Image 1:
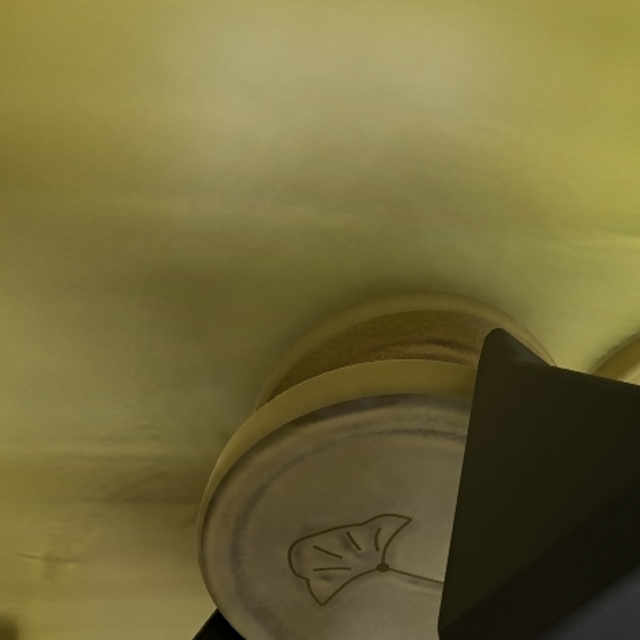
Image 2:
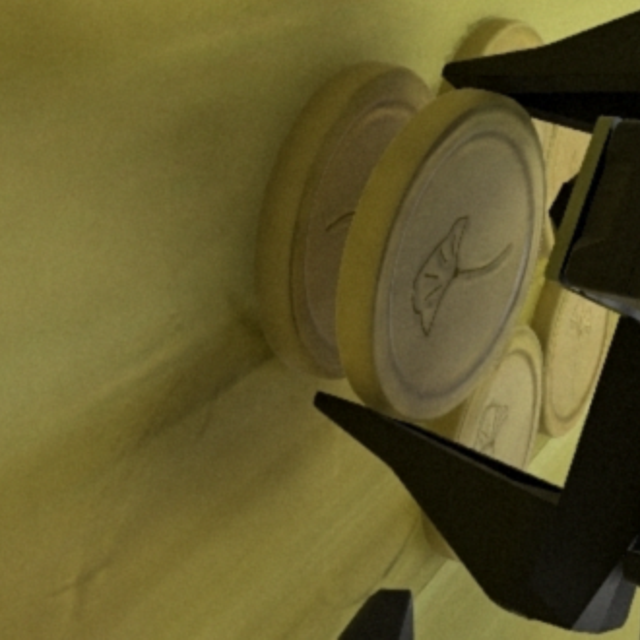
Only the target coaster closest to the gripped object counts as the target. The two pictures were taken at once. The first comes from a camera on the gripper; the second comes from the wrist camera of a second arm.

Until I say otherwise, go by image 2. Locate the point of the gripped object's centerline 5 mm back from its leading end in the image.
x=453, y=254
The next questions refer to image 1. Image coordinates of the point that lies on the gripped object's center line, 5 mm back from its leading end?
x=403, y=544
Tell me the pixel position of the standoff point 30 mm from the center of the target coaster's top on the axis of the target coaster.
x=446, y=564
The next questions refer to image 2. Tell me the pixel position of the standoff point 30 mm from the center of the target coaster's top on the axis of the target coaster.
x=485, y=245
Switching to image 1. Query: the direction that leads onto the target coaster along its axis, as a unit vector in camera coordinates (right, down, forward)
[-0.09, -0.36, 0.93]
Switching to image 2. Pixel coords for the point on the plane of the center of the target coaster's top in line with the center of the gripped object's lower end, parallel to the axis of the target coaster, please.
x=363, y=233
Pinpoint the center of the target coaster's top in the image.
x=376, y=221
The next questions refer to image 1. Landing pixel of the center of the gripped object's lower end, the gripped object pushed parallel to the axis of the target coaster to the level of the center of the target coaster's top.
x=388, y=454
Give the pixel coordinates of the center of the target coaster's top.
x=415, y=452
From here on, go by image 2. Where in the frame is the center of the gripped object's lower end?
x=435, y=249
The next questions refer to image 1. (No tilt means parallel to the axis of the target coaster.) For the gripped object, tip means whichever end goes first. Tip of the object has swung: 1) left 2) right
2
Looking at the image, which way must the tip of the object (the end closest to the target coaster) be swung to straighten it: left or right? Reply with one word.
left
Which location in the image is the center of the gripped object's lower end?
x=402, y=523
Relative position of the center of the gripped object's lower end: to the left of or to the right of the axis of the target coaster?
left
